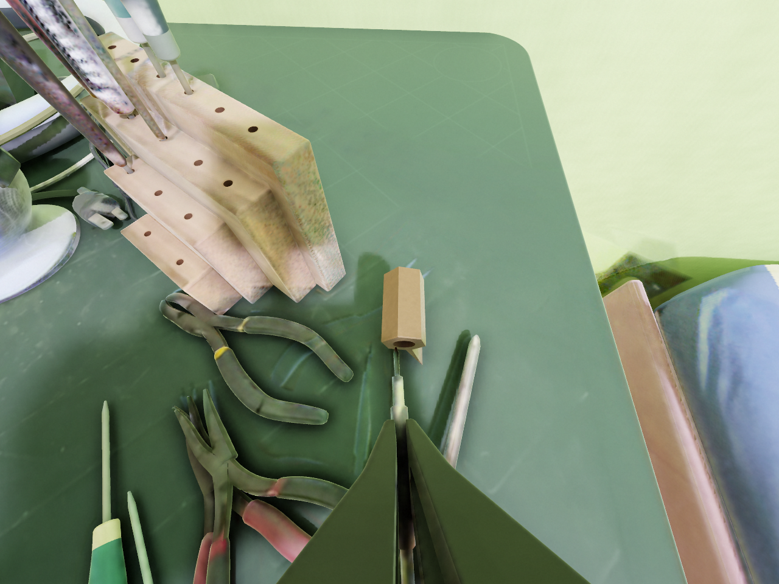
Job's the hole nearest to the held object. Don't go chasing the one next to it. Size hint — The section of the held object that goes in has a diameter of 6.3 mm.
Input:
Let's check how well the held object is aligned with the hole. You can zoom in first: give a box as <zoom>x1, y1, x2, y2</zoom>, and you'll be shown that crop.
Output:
<zoom>340, 320, 450, 430</zoom>
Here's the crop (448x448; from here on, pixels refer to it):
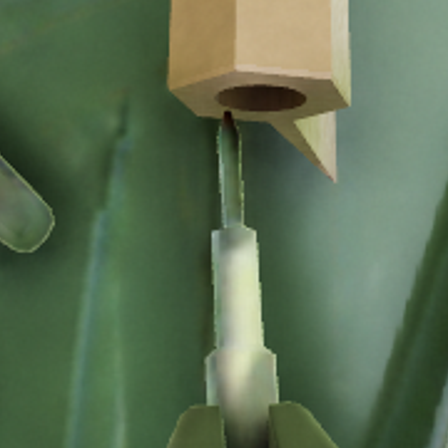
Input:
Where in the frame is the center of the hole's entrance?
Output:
[260, 98]
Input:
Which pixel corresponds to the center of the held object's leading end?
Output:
[227, 111]
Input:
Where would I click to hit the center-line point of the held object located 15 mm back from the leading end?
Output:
[235, 264]
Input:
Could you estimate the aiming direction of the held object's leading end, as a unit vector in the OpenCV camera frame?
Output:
[-0.04, -0.88, 0.48]
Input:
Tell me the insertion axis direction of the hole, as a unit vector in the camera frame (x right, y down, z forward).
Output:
[0.03, -0.89, 0.46]
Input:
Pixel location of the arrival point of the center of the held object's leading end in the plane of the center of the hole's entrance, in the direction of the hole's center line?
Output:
[227, 107]
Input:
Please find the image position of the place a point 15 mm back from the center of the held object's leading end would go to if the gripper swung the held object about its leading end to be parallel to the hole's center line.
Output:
[224, 265]
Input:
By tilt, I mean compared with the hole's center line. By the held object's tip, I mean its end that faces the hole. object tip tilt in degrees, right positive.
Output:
-4
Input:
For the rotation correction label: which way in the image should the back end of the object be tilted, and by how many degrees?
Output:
Left, 4°
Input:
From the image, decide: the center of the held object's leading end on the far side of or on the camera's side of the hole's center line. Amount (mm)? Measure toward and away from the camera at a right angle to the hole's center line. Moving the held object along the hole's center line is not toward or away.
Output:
3.3 mm to the far side
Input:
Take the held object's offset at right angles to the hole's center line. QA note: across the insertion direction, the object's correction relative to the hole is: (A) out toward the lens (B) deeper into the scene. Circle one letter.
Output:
A
